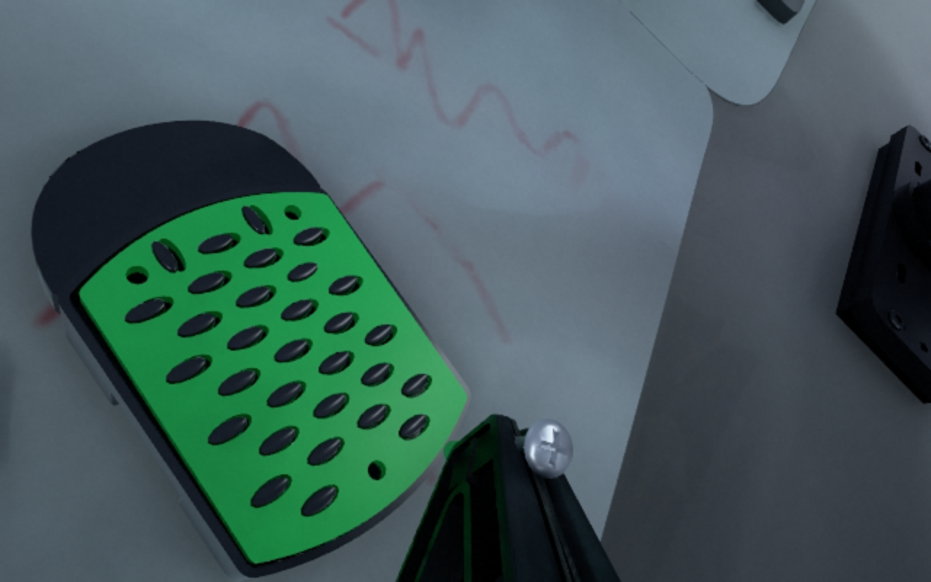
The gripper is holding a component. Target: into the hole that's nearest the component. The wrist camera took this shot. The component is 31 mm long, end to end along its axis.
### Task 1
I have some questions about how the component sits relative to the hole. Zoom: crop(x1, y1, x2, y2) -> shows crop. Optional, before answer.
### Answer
crop(320, 302, 600, 582)
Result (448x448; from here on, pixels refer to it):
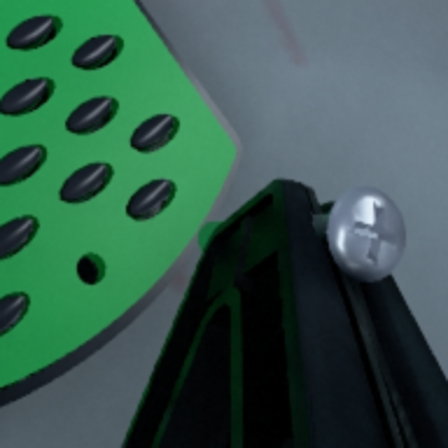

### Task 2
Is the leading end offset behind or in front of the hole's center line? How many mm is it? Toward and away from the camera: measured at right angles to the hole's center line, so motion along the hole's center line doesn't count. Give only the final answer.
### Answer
behind, 1.6 mm

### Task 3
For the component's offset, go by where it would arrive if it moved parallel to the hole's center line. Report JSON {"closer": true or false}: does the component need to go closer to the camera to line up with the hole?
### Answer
{"closer": true}

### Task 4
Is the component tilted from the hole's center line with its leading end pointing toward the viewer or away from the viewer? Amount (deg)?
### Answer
away, 4 degrees

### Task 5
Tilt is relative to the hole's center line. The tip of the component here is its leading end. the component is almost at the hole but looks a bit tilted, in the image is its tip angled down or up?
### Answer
its tip is angled up.

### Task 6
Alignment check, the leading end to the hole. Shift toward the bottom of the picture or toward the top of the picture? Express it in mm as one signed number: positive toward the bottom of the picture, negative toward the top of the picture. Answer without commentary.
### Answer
-3.0

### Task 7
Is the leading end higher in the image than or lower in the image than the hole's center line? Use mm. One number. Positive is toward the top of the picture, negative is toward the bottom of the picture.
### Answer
-3.0
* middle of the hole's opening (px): x=91, y=268
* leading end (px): x=212, y=238
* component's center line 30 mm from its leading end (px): x=370, y=233
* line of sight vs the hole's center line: 21 degrees
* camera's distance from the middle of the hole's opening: 14.0 cm
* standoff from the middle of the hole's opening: 32.7 mm
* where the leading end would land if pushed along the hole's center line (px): x=109, y=284
